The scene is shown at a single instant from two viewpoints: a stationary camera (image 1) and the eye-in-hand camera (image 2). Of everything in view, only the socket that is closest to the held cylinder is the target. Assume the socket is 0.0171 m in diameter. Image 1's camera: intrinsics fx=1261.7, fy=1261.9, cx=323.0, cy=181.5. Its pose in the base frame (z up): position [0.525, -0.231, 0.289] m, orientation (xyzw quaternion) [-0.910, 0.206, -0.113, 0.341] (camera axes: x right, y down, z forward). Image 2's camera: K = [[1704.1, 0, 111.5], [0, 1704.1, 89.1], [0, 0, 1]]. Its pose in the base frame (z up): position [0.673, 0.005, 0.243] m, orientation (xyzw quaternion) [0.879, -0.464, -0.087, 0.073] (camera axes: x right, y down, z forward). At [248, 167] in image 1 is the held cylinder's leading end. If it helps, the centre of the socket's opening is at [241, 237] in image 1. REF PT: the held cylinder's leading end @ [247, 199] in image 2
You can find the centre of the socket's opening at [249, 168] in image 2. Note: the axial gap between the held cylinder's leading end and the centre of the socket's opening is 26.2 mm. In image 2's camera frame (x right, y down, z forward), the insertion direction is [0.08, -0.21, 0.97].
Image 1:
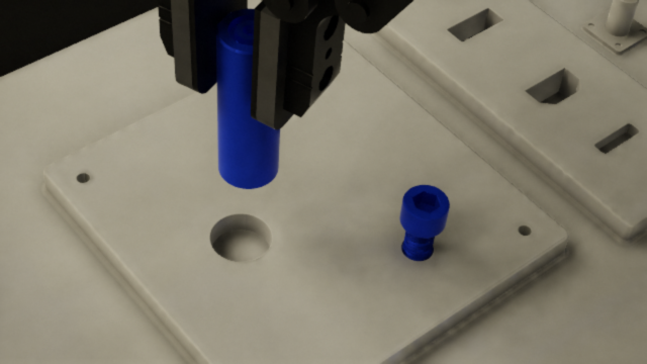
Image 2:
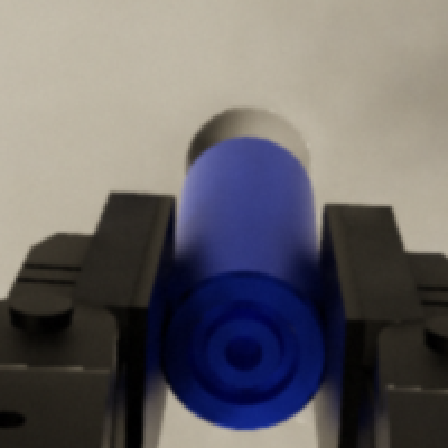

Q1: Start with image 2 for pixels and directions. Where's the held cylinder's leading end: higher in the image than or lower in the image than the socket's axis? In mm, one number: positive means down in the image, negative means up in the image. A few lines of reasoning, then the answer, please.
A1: Leading end at [247, 199], socket at [249, 168]
Gap along the axis ≈ 26.2 mm
Pushed straight in, it lands at [248, 147]
Its miss has a component of 20.8 px up in the image
Scale that way ≈ 7.06 px/mm
Offset = 20.8 / 7.06 = 2.9 mm
So: -2.9
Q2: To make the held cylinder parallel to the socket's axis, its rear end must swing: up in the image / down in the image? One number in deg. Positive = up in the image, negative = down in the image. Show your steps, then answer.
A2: Leading end at [247, 199]
30 mm back along its center line: [245, 283]
If it were straight, that would be at [245, 276]
The difference has a component of 6.6 px down in the image
At about 9.09 px/mm, that's 6.6 / 9.09 = 0.7 mm
Its rear end leans asin(0.7 / 30) = 1° that way, so its leading end points up in the image
So: 1
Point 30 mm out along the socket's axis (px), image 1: [243, 164]
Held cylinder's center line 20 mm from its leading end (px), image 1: [249, 115]
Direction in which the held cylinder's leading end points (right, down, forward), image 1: [-0.05, 0.65, 0.76]
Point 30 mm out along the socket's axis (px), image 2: [247, 231]
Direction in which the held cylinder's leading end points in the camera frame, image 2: [0.08, -0.23, 0.97]
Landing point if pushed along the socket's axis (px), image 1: [246, 230]
